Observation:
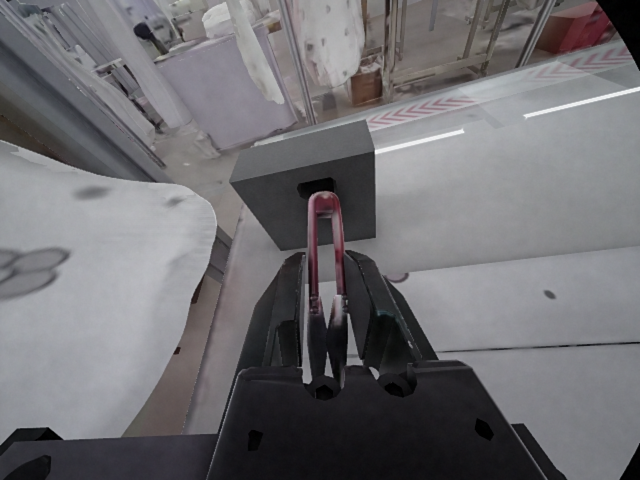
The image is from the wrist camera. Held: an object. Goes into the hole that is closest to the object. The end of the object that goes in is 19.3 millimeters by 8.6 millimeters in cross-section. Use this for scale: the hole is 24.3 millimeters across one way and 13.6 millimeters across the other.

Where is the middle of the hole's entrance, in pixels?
(317, 189)

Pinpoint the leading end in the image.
(323, 193)

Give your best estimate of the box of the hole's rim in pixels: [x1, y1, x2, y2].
[296, 177, 337, 199]

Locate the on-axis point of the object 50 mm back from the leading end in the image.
(326, 271)

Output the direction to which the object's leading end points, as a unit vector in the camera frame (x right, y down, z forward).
[-0.02, -0.91, 0.41]

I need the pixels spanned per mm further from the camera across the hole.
1.3

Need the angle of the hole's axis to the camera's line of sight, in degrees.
40.3 deg

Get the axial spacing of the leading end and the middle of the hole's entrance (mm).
1.3 mm

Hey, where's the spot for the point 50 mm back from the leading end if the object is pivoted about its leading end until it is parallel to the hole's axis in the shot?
(326, 264)

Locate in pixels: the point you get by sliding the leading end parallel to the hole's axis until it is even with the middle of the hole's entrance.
(323, 192)

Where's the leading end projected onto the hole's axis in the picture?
(317, 190)

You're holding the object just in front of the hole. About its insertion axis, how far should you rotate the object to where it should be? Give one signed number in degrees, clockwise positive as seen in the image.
-13.5°

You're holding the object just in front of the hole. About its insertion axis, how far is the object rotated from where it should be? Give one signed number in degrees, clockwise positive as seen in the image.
+13.5°

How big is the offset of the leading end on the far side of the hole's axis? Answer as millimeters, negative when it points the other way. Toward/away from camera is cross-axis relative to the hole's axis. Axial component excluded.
2.6

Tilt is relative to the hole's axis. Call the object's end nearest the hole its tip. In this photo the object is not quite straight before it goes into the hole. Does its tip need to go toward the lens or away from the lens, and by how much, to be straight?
Away from the lens, 11.3°

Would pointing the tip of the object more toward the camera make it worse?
Yes

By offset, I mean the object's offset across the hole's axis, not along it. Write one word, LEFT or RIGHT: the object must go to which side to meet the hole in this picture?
LEFT

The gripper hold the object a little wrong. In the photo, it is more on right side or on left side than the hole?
Right side

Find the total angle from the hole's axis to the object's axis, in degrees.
11.3 deg
